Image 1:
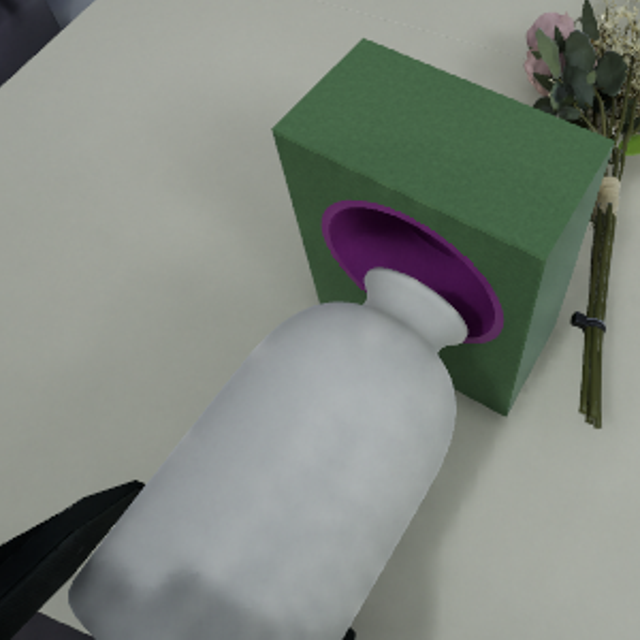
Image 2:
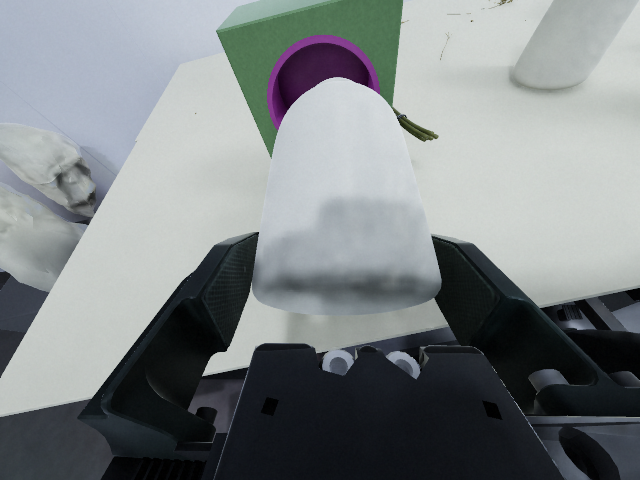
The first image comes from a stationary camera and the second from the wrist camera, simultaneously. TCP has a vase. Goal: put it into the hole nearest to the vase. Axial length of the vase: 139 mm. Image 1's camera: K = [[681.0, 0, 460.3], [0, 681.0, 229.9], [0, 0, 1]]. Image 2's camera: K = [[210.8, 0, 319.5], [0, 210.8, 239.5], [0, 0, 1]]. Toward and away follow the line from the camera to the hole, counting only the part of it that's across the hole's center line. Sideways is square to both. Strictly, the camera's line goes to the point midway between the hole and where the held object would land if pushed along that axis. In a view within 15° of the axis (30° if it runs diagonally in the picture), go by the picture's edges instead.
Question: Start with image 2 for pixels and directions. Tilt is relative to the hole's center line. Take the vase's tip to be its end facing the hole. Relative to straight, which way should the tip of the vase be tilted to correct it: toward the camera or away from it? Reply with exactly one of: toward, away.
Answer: away

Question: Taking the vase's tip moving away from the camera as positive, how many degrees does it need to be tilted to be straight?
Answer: 4.5°

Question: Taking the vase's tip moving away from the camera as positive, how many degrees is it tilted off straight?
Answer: -4.5°

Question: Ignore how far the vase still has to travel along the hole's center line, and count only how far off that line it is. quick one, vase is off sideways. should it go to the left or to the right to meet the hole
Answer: to the left
